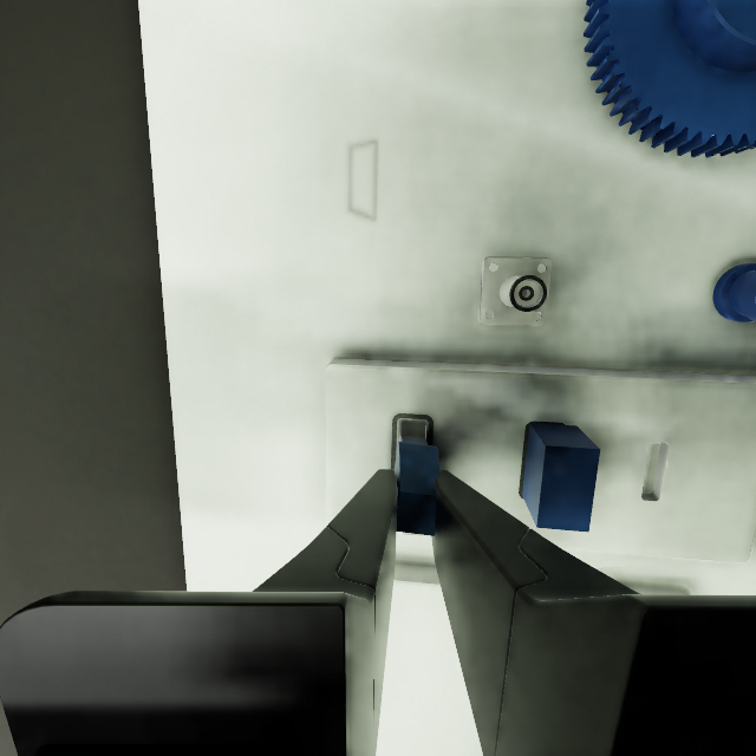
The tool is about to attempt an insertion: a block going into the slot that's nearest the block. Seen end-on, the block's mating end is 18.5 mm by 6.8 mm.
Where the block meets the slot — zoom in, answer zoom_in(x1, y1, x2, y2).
zoom_in(320, 380, 500, 560)
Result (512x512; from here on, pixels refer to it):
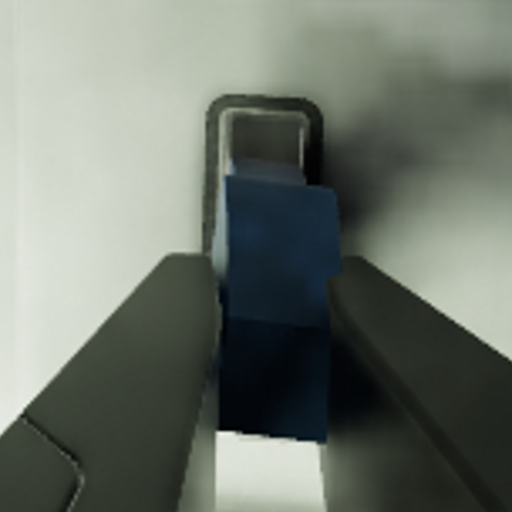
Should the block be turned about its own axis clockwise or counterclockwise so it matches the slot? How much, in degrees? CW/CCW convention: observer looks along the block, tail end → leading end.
counterclockwise, 7°
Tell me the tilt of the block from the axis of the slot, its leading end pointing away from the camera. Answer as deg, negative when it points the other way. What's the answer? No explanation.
2
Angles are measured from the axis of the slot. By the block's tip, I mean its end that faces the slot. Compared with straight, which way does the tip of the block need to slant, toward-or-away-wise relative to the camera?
Toward the camera
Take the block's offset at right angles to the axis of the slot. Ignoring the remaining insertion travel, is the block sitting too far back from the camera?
Yes.
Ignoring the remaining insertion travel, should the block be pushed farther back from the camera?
No.
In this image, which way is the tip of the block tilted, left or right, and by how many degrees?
Left, 7 degrees
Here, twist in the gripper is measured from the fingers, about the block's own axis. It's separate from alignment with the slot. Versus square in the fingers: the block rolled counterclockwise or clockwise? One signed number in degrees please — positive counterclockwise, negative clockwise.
-7
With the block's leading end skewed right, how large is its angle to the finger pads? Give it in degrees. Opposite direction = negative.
0
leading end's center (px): (251, 249)
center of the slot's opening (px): (260, 209)
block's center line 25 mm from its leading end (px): (276, 377)
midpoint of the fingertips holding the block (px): (249, 313)
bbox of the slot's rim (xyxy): [218, 112, 304, 304]
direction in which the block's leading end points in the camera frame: [-0.01, -0.20, 0.98]
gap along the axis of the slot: 1.0 mm
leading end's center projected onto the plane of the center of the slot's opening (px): (251, 244)
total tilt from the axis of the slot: 7°
